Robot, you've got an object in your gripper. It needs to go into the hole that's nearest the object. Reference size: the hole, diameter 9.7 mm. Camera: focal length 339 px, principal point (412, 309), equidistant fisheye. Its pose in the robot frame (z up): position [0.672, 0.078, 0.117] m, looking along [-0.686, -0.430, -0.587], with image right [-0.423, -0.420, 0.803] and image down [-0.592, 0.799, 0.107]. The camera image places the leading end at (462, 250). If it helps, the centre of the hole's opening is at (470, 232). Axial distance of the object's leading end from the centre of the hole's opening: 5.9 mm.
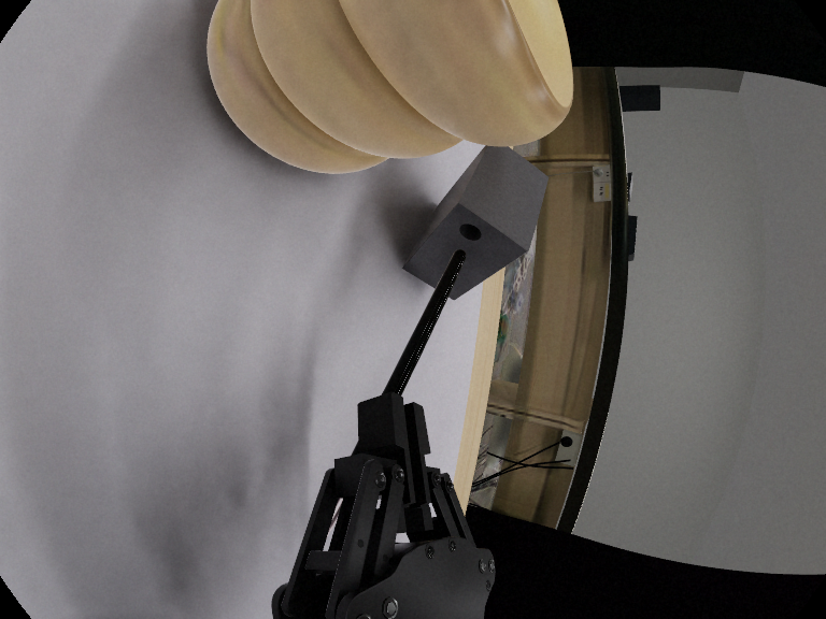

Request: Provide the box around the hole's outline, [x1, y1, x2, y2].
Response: [459, 223, 481, 240]
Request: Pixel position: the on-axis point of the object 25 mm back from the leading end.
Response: (438, 300)
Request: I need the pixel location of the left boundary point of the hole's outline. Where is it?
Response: (459, 227)
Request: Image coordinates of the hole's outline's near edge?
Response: (473, 225)
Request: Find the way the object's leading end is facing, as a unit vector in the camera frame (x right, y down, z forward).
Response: [0.43, -0.86, 0.27]
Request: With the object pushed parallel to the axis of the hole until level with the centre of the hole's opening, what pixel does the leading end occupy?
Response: (466, 240)
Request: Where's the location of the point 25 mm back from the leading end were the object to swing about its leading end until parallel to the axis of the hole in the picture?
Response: (440, 297)
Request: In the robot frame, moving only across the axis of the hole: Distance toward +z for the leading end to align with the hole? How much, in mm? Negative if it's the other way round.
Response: 3.6
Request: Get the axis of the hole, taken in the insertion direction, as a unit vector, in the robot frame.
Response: [0.03, -1.00, 0.00]
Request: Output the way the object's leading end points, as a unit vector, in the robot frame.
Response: [0.14, -0.99, 0.10]
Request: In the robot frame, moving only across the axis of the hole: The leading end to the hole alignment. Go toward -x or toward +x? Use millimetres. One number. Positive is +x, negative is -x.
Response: 5.1
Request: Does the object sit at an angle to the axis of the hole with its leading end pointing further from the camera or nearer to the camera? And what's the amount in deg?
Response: 8 degrees nearer
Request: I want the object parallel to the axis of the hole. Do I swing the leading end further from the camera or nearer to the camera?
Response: further
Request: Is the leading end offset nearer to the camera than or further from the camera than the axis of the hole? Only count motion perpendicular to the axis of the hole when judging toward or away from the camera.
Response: further
